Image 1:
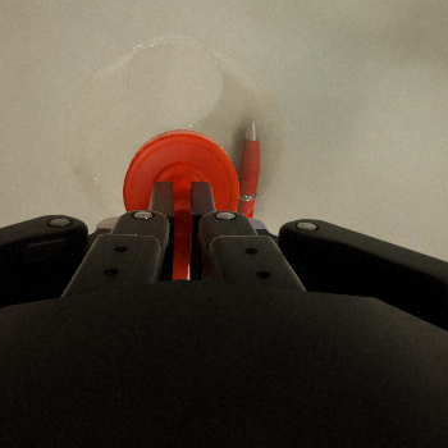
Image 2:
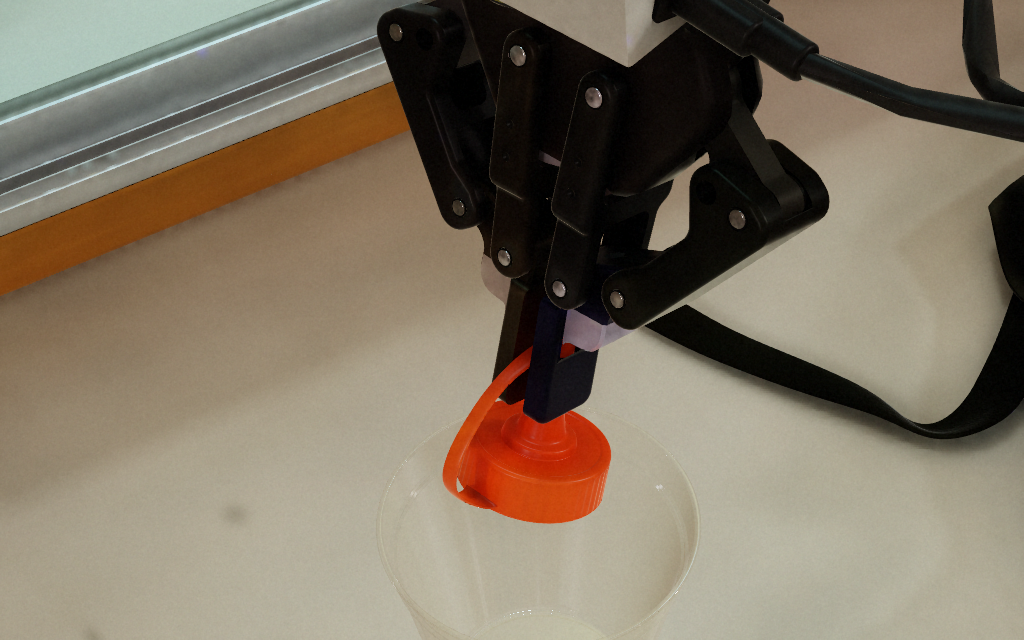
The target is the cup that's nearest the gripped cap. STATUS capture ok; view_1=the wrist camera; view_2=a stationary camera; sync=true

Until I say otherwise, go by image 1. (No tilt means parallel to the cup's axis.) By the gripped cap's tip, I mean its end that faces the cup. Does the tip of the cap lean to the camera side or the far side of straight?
It leans to the far side, by 19°.

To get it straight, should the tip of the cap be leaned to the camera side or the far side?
Lean it 19° to the camera side.

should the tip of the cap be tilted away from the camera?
no

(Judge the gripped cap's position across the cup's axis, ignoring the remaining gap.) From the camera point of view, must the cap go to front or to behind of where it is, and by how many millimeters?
To front, 6 mm

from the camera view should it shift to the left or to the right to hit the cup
to the left
